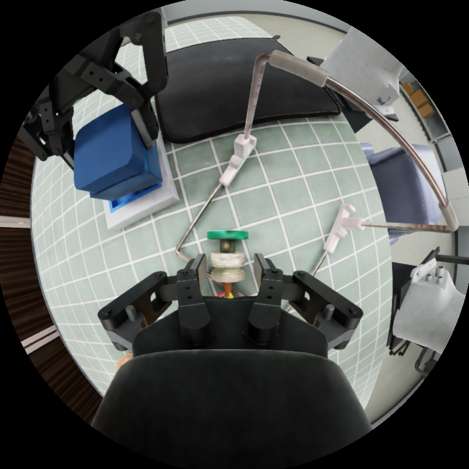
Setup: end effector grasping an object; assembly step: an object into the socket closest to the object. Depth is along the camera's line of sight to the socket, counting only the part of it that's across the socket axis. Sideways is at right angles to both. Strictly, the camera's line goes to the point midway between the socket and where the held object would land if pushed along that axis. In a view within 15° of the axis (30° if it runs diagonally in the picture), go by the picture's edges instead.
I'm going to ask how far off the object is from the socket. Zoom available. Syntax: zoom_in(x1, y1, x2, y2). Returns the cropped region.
zoom_in(60, 80, 210, 230)
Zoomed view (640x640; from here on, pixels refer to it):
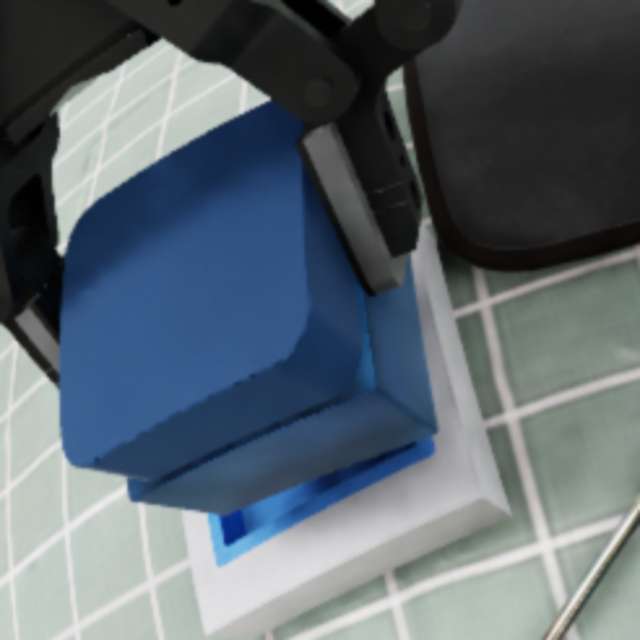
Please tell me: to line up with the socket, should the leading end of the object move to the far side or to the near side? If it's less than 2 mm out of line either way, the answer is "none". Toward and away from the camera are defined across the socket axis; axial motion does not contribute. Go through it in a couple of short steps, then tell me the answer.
Leading end at (306, 358), socket at (293, 394)
Gap along the axis ≈ 14.2 mm
Pushed straight in, it lands at (333, 378)
Its miss has a component of 24.8 px to the near side
Scale that way ≈ 2.61 px/mm
Offset = 24.8 / 2.61 = 9.5 mm
So: Far side
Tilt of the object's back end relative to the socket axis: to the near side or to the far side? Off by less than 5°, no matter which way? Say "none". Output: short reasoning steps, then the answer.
Leading end at (306, 358)
50 mm back along its center line: (194, 287)
If it were straight, that would be at (183, 270)
The difference has a component of 16.6 px to the near side
At about 2.67 px/mm, that's 16.6 / 2.67 = 6.2 mm
Its back end leans asin(6.2 / 50) = 7° that way, so its leading end points to the far side
So: Near side
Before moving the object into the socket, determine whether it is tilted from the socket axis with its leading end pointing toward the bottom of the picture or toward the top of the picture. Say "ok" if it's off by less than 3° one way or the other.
ok
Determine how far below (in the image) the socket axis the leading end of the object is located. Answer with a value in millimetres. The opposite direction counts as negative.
-9.4
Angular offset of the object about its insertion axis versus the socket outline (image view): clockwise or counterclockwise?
clockwise
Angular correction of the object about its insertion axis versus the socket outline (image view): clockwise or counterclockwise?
counterclockwise
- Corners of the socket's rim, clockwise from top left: (199, 356), (374, 252), (417, 444), (225, 548)
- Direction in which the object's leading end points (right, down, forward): [-0.11, -0.09, 0.99]
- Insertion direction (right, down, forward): [-0.02, 0.00, 1.00]
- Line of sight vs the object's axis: 35°
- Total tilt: 7°
